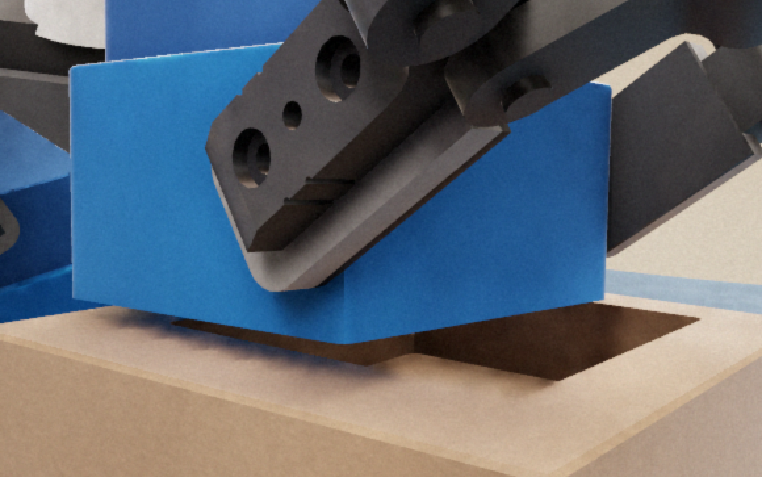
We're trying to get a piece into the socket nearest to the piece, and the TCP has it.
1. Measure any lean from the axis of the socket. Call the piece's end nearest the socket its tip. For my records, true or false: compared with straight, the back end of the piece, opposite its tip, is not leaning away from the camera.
False

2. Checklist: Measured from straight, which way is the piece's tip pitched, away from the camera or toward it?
The tip is pitched 3° toward the camera.

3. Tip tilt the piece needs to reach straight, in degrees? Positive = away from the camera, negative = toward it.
+3°

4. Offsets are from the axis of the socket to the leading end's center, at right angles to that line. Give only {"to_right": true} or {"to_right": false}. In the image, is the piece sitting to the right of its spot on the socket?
{"to_right": false}

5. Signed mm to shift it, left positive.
-17 mm

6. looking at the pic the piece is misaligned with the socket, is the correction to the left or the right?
to the right
